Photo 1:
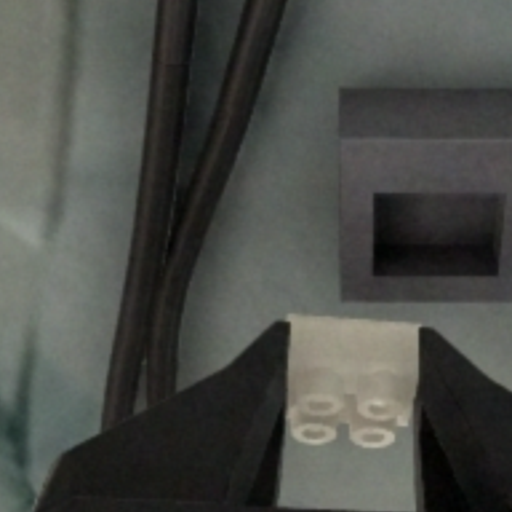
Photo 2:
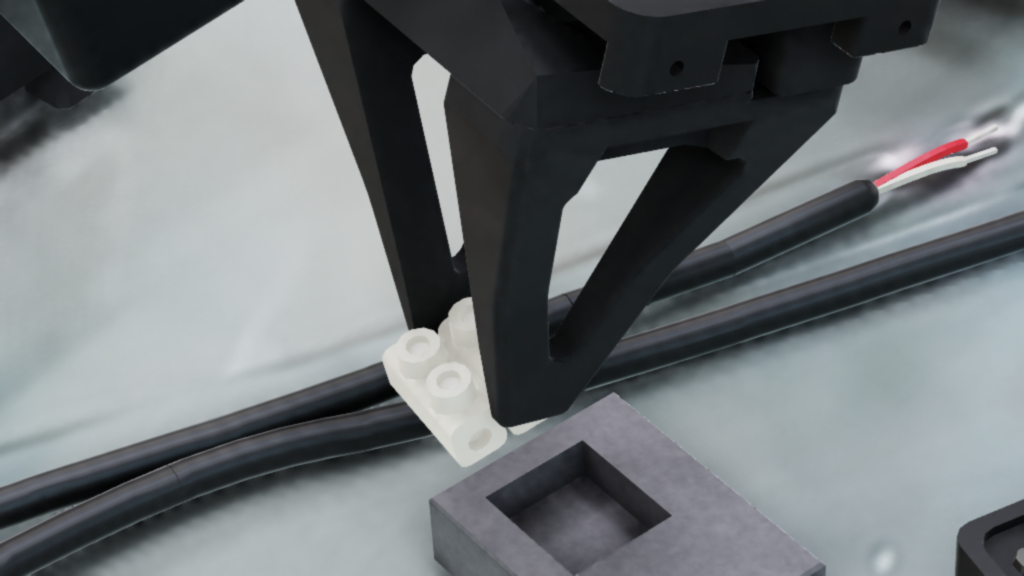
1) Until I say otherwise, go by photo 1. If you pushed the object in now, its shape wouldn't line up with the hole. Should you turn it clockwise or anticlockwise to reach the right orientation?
Turn it anticlockwise.
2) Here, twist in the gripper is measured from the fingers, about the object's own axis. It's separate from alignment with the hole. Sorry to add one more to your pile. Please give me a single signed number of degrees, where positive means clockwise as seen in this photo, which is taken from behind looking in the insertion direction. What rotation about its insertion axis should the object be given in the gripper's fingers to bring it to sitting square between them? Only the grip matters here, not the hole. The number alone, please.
-4
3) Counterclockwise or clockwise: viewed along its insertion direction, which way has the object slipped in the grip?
It has slipped clockwise in the grip.
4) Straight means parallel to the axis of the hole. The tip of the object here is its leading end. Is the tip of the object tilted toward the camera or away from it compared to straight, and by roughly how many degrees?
Toward the camera, 10°
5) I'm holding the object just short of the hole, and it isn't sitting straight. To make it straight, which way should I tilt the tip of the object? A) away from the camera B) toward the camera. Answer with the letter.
A
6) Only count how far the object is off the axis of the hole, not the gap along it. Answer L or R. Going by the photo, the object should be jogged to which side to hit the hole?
R
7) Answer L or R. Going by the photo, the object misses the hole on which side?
L
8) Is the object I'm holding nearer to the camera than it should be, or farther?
It's farther than it should be.
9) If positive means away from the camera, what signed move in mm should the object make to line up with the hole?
-7.7 mm
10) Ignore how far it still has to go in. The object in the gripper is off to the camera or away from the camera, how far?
Away from the camera, 7.7 mm.
